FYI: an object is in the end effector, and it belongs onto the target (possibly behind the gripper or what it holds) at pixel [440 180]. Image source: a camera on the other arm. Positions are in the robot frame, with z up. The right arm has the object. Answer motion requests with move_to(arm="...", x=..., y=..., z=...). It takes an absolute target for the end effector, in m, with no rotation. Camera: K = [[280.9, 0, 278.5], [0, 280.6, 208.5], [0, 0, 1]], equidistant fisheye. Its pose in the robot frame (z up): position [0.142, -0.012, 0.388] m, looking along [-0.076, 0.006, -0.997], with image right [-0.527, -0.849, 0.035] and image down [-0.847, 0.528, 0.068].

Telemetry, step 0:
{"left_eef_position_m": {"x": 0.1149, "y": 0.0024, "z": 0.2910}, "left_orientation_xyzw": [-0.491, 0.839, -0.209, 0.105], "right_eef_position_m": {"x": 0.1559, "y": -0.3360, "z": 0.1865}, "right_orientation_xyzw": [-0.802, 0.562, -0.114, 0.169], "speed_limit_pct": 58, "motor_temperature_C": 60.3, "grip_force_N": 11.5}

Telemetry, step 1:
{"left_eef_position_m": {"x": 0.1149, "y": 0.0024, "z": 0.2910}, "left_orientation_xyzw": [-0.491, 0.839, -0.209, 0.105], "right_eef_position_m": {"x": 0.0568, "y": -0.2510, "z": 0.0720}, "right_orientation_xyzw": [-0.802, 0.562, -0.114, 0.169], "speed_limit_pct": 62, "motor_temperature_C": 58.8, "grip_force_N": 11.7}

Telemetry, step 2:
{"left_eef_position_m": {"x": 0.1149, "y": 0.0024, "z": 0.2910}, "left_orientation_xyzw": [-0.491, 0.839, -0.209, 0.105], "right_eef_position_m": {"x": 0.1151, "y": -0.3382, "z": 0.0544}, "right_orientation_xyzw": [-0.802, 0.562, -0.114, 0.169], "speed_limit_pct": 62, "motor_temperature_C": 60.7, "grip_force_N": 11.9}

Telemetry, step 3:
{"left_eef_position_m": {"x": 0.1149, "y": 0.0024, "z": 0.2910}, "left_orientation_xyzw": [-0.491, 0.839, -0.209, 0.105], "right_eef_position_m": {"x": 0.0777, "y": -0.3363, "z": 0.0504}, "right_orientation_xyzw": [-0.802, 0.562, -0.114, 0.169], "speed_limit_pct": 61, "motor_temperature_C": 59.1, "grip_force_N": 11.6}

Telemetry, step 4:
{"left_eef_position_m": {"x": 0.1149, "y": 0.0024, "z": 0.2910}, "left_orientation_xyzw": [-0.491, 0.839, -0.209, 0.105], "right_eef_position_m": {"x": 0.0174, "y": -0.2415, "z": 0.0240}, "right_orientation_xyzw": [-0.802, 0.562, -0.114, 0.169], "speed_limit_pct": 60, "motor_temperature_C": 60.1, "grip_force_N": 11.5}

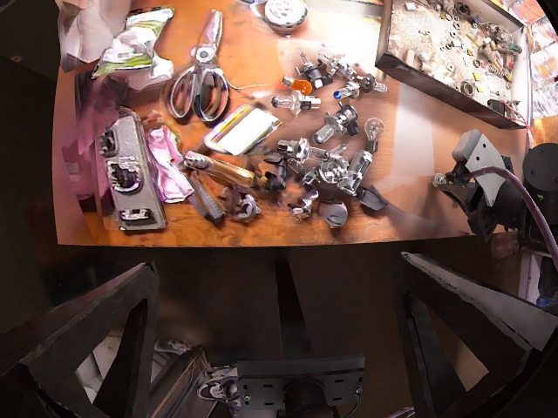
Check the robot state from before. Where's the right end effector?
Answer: {"x": 0.0174, "y": -0.2415, "z": 0.0240}
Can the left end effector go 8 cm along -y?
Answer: move_to(arm="left", x=0.1149, y=-0.0776, z=0.2910)
